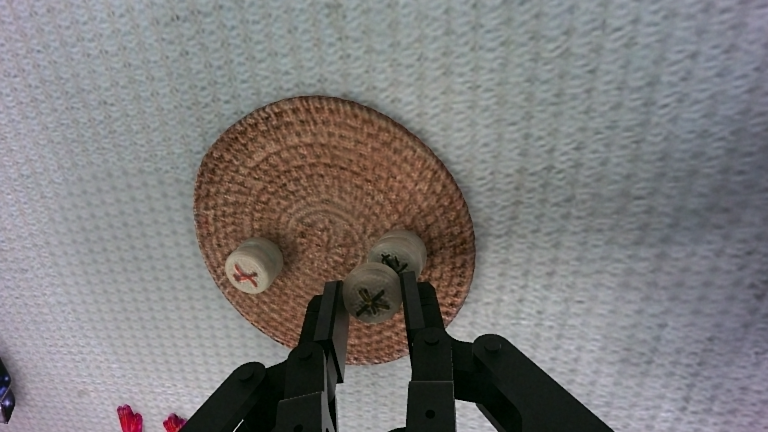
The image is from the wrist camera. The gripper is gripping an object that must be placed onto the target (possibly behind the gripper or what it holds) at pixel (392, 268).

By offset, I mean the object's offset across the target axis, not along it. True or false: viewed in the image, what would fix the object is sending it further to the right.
True
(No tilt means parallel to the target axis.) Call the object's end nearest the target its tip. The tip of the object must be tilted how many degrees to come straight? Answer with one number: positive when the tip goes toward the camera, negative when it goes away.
+15°
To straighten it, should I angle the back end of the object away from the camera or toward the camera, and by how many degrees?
Away from the camera, 15 degrees
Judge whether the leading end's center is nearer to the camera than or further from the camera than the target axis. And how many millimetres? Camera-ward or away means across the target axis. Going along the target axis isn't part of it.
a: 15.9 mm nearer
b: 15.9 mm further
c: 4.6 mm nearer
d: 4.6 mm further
d
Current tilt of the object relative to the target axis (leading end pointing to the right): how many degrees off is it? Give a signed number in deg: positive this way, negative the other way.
-7
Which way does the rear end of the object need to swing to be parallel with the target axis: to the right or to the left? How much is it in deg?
Left, 7°
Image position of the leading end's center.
(373, 288)
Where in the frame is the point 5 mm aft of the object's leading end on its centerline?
(372, 293)
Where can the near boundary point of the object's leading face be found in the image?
(382, 262)
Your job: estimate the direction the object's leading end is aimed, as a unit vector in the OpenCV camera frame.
[0.01, -0.20, 0.98]
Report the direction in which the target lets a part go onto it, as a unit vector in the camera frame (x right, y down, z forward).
[0.22, -0.39, 0.89]
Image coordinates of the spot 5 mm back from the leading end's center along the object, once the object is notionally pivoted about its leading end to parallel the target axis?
(370, 295)
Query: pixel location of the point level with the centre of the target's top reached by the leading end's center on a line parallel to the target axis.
(380, 272)
